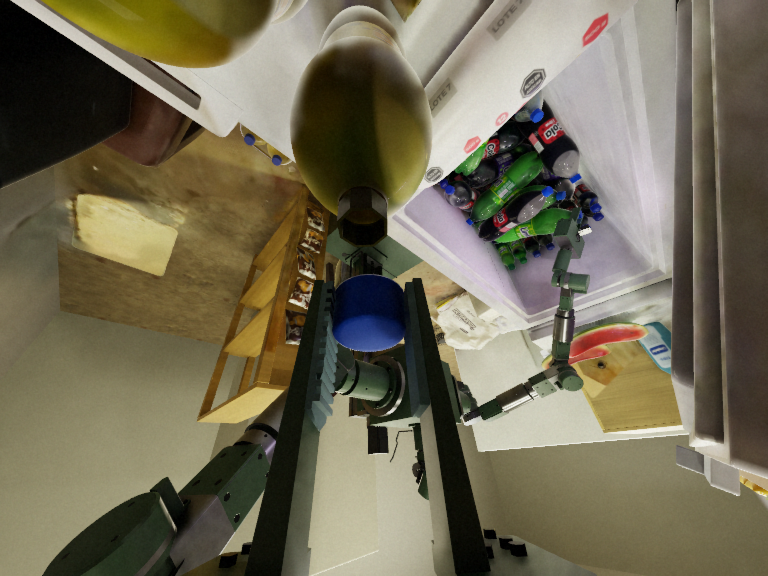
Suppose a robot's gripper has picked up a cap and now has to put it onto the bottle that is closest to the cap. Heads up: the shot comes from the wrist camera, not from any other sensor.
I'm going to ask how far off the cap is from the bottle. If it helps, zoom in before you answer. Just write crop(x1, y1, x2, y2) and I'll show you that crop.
crop(240, 150, 470, 380)
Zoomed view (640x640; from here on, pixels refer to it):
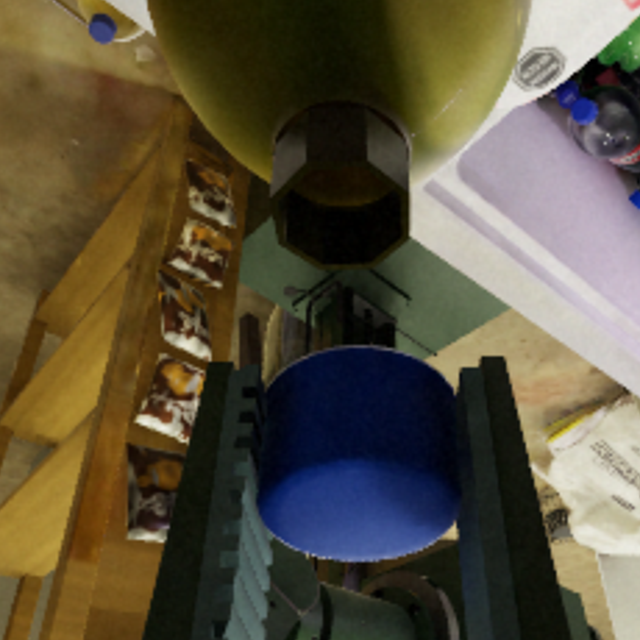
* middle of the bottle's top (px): x=341, y=219
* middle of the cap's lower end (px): x=360, y=416
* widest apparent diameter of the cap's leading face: 198 px
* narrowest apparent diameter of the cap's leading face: 127 px
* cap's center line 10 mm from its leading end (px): x=360, y=467
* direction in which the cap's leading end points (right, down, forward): [-0.04, -0.73, 0.68]
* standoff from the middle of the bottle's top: 31.8 mm
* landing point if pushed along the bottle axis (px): x=357, y=275
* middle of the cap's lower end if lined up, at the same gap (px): x=340, y=365
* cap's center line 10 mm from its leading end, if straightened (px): x=361, y=471
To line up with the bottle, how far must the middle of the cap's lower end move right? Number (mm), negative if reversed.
-2.9
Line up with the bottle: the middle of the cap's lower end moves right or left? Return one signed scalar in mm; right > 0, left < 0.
-2.9
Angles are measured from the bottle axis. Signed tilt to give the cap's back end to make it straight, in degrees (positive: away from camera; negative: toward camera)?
+6°
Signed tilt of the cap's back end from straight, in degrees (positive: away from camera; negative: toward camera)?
-6°
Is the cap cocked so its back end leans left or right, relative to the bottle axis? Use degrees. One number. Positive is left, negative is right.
1
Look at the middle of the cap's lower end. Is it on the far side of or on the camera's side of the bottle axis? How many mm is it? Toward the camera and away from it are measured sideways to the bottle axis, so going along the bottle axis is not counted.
13.2 mm to the far side
